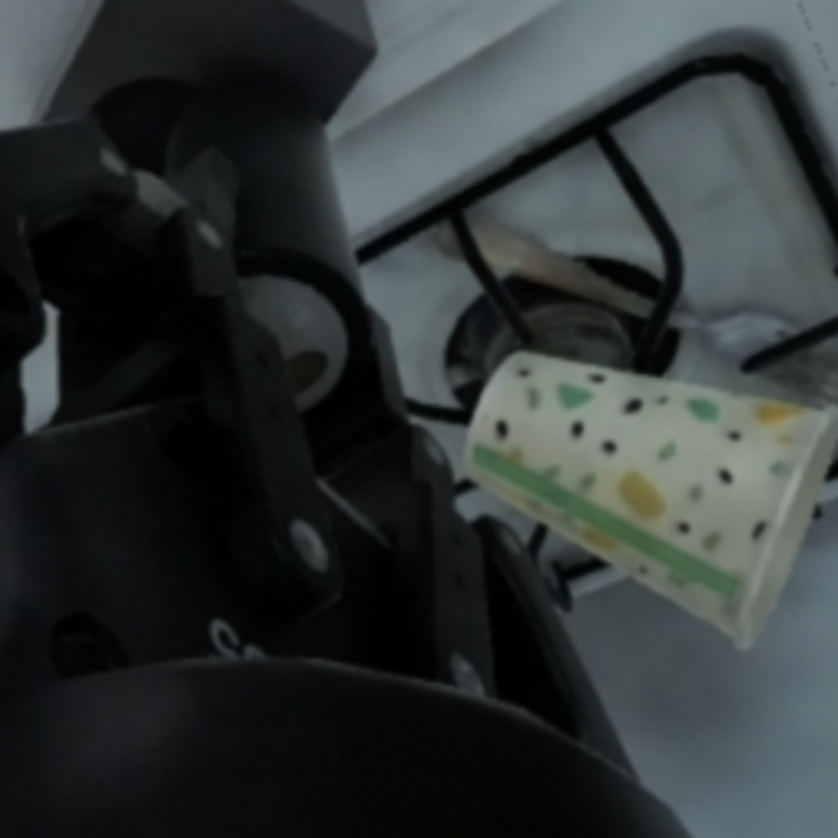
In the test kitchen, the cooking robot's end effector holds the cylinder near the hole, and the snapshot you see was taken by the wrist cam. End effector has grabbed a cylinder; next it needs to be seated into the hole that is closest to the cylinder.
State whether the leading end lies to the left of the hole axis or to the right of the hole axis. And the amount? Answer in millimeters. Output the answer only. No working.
22.0 mm right
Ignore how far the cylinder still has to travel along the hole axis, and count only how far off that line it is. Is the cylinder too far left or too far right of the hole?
right
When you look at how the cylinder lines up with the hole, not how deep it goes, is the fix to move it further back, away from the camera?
Yes
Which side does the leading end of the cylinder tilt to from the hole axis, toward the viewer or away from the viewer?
away
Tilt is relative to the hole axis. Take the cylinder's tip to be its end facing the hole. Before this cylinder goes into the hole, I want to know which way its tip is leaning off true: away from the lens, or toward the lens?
Away from the lens
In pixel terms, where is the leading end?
(248, 161)
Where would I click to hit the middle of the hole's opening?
(161, 159)
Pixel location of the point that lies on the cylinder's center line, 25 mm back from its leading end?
(250, 200)
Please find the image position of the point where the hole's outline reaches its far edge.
(159, 232)
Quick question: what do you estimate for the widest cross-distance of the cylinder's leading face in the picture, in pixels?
165
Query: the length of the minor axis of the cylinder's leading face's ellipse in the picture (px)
155
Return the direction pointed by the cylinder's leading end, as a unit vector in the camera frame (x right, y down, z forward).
[0.03, -0.48, 0.88]
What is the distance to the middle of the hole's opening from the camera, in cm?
25.9 cm
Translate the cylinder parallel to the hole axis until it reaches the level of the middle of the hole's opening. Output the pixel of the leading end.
(248, 153)
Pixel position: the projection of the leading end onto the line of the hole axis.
(160, 167)
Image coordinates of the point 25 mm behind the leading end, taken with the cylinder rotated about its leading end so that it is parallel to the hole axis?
(249, 214)
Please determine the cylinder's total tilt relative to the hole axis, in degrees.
8
